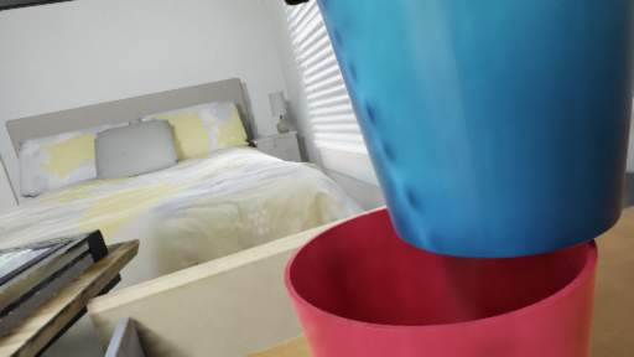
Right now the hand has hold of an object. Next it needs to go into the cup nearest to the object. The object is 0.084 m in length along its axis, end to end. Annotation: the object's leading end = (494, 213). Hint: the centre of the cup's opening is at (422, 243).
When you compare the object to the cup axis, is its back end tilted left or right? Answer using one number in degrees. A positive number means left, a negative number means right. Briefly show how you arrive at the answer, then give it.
Lower end at (494, 213)
50 mm back along its center line: (468, 30)
If it were straight, that would be at (471, 29)
The difference has a component of 3.6 px left
At about 4.27 px/mm, that's 3.6 / 4.27 = 0.8 mm
Its back end leans asin(0.8 / 50) = 1° that way, so its lower end points right
Answer: 1

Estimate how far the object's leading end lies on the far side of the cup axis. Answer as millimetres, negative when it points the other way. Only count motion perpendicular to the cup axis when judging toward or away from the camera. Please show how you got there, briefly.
Lower end at (494, 213), cup at (422, 243)
Gap along the axis ≈ 2.2 mm
Pushed straight in, it lands at (495, 220)
Its miss has a component of 16.8 px to the far side
Scale that way ≈ 1.38 px/mm
Offset = 16.8 / 1.38 = 12.2 mm
Answer: 12.2
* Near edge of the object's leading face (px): (513, 258)
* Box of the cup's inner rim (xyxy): [289, 200, 588, 325]
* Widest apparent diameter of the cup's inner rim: 300 px
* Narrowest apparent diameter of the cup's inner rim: 123 px
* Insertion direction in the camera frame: [0.21, 0.96, 0.19]
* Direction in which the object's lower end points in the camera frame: [0.23, 0.95, 0.20]
